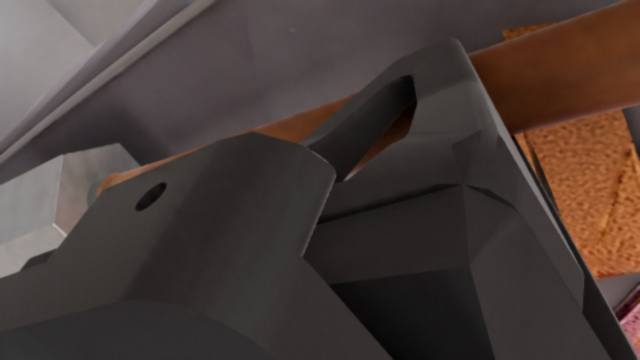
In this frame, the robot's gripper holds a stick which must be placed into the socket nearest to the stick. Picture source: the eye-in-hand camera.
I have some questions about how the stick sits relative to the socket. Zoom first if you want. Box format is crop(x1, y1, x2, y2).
crop(60, 160, 170, 270)
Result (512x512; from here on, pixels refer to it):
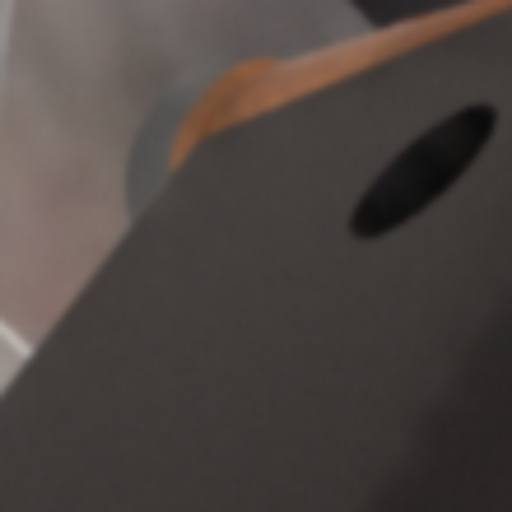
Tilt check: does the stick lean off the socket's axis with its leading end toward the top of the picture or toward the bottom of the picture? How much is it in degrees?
3 deg up
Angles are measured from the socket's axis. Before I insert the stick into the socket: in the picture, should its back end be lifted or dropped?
Lifted
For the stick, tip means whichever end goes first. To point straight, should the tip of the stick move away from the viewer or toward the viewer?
toward
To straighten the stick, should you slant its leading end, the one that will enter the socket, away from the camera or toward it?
toward
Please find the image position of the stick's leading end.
[280, 201]
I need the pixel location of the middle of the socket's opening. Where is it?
[247, 210]
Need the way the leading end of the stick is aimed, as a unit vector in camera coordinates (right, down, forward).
[-0.73, 0.18, 0.66]
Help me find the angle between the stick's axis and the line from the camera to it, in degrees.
32
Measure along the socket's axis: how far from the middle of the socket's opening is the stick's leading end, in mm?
3.4 mm
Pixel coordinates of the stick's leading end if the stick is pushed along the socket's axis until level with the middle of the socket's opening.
[251, 213]
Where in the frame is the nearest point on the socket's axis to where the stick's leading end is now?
[276, 198]
